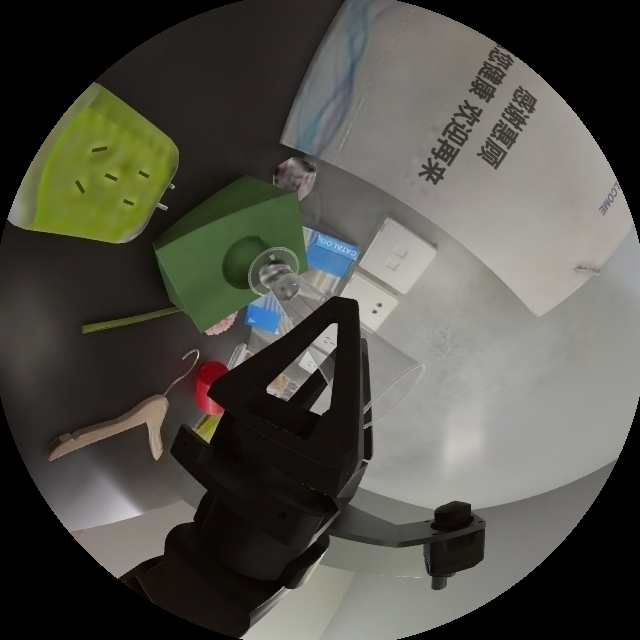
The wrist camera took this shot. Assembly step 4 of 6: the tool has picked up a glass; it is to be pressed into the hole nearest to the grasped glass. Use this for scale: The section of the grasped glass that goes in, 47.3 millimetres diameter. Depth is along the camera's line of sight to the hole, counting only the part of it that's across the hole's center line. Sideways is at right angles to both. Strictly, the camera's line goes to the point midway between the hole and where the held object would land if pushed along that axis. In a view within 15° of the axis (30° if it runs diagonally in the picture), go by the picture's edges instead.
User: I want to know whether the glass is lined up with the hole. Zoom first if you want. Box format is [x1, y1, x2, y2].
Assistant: [160, 200, 490, 530]
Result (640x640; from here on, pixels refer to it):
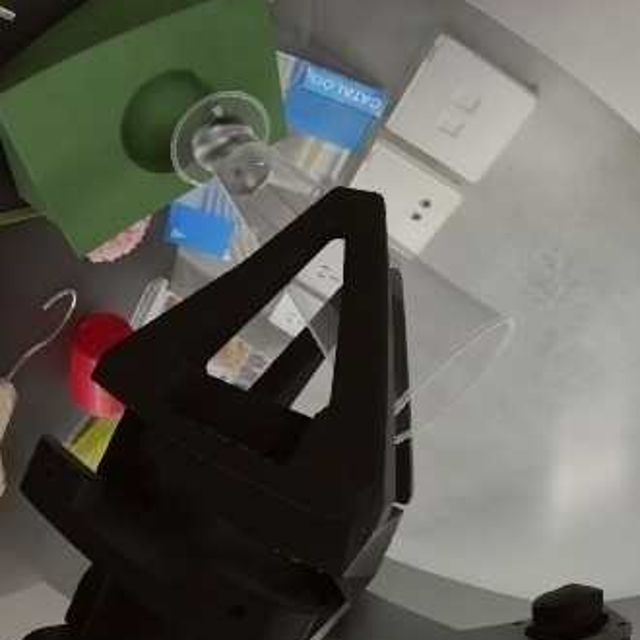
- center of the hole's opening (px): [172, 123]
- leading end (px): [221, 140]
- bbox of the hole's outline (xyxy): [120, 69, 219, 173]
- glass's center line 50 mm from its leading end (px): [276, 200]
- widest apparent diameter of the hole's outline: 111 px
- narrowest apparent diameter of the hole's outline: 91 px
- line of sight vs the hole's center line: 32°
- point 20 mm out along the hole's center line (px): [193, 138]
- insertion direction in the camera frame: [-0.66, -0.49, 0.57]
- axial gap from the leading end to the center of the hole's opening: 17.9 mm
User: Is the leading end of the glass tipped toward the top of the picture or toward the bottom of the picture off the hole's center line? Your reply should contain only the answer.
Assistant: up
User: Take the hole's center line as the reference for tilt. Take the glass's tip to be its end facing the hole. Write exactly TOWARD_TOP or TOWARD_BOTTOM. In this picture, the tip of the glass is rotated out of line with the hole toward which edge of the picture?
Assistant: TOWARD_TOP
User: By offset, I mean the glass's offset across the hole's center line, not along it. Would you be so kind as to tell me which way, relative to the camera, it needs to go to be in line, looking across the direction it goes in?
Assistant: Toward the camera
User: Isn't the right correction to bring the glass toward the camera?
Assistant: Yes
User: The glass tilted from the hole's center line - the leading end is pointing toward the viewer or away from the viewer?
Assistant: away
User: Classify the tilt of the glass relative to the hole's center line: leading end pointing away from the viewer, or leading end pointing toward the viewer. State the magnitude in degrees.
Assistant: away, 4°
